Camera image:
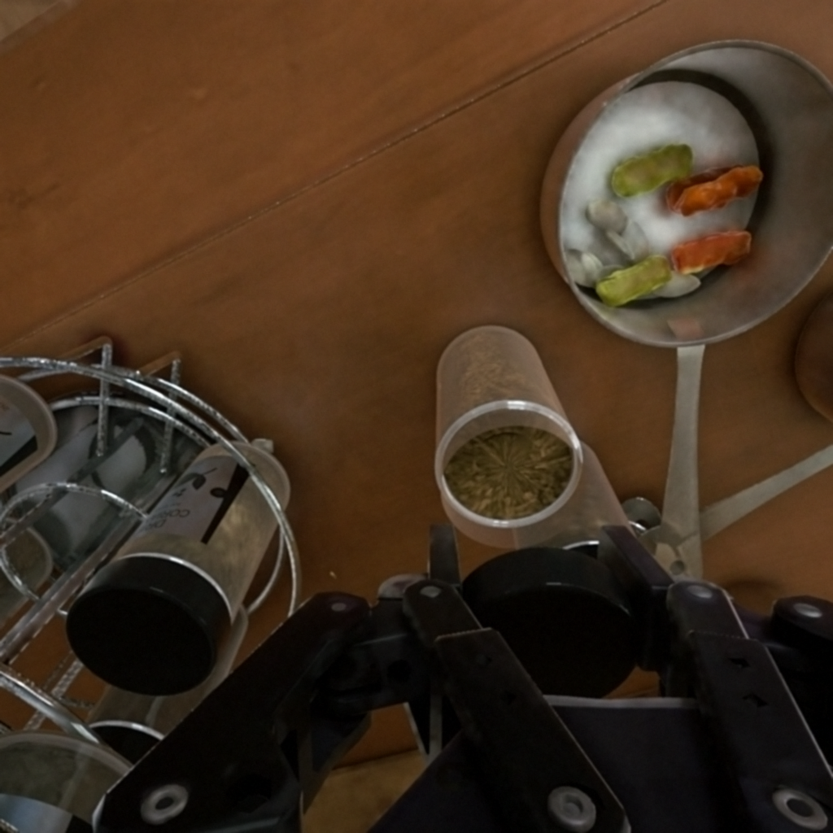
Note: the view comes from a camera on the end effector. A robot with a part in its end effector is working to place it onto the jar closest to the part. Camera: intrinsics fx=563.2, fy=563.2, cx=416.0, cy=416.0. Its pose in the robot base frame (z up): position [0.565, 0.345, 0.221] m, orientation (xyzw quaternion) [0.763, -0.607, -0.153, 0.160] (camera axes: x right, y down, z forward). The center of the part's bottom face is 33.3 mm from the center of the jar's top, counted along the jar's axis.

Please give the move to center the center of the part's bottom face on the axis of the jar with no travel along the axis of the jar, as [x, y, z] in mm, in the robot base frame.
[20.8, 10.2, 0.0]
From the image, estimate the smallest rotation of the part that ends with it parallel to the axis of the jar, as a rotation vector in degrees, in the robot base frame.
[0, 3, 0]
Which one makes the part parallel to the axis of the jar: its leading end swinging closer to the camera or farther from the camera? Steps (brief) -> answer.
Leading end at [537, 613]
10 mm back along its center line: [544, 645]
If it were straight, that would be at [544, 644]
The difference has a component of 1.3 px farther from the camera
At about 3.04 px/mm, that's 1.3 / 3.04 = 0.4 mm
Its rear end leans asin(0.4 / 10) = 2° that way, so its leading end points closer to the camera
=> Farther
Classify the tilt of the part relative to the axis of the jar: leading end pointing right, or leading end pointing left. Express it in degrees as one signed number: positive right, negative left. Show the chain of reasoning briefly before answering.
Leading end at [537, 613]
10 mm back along its center line: [544, 645]
If it were straight, that would be at [544, 644]
The difference has a component of 0.7 px left
At about 4.21 px/mm, that's 0.7 / 4.21 = 0.2 mm
Its rear end leans asin(0.2 / 10) = 1° that way, so its leading end points right
=> 1
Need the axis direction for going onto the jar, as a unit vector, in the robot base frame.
[0.00, 0.00, -1.00]
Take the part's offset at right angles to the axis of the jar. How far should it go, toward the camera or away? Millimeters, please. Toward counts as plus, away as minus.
+23.2 mm
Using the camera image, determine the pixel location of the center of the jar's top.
[508, 470]
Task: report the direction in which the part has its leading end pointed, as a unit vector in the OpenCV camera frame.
[0.04, -0.47, 0.88]
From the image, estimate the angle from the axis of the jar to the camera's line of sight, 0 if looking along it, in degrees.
32
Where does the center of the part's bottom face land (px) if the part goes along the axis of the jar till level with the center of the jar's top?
[521, 533]
